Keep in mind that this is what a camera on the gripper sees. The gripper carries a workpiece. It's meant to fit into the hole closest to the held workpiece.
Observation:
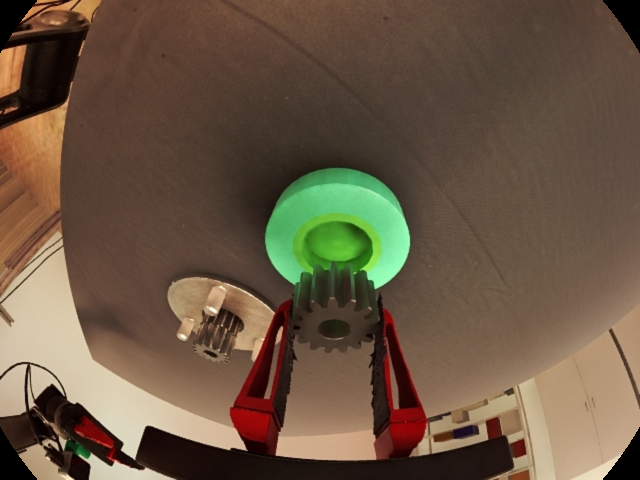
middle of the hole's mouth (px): (336, 250)
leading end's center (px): (334, 291)
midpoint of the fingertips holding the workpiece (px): (335, 304)
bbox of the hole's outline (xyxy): [301, 220, 373, 275]
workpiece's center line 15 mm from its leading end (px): (334, 313)
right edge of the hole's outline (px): (373, 252)
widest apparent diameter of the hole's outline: 72 px
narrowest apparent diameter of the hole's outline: 55 px
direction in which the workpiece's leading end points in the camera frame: [0.05, -0.54, 0.84]
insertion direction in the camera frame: [0.08, -0.62, 0.78]
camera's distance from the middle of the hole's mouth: 16.3 cm
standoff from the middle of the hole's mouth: 36 mm
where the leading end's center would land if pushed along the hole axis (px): (337, 248)
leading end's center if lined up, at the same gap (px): (334, 294)

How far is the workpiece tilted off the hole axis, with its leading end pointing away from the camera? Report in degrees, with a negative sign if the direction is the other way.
5
